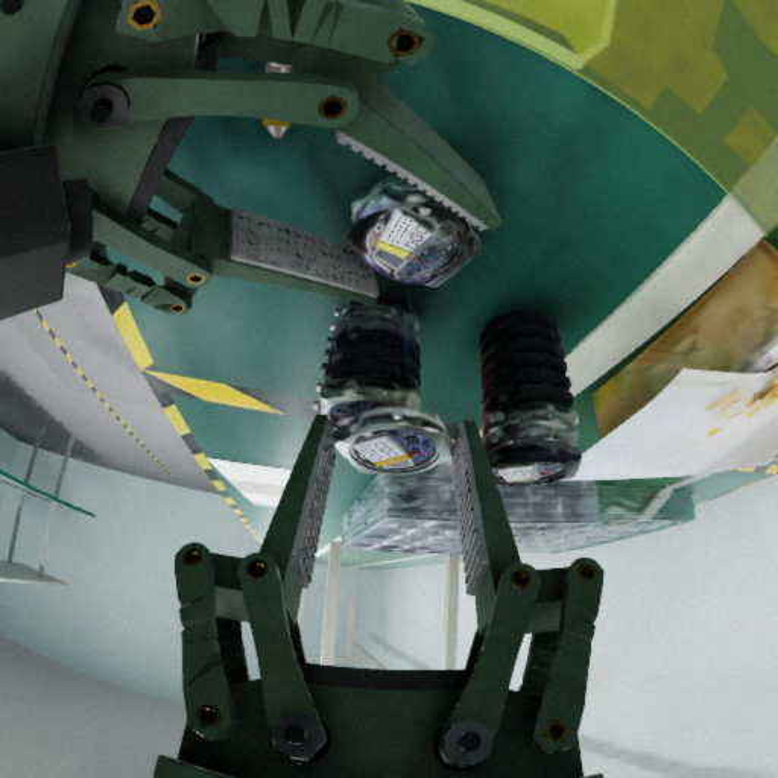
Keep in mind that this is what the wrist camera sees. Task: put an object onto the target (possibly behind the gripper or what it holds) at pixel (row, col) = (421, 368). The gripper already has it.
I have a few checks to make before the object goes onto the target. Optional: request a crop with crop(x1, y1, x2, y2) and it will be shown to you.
crop(240, 270, 540, 570)
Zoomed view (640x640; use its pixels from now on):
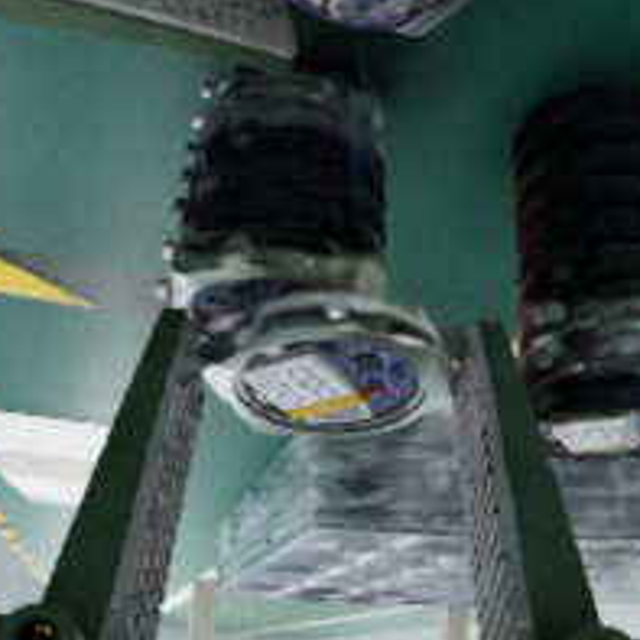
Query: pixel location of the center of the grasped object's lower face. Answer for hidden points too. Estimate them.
[331, 350]
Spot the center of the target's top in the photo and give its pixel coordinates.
[274, 322]
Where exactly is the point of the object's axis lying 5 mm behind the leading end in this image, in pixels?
[330, 371]
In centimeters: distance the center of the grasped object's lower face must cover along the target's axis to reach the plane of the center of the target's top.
0.55 cm
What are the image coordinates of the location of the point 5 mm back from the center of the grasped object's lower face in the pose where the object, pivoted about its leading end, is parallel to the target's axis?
[330, 373]
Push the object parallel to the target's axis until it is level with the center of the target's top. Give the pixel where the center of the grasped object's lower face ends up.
[332, 325]
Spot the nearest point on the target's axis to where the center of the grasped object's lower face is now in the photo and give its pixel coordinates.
[272, 346]
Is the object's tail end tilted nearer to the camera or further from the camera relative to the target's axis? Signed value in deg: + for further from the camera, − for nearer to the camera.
-10
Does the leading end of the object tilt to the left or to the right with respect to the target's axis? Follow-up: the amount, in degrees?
left, 1°
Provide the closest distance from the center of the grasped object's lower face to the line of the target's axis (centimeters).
1.19 cm
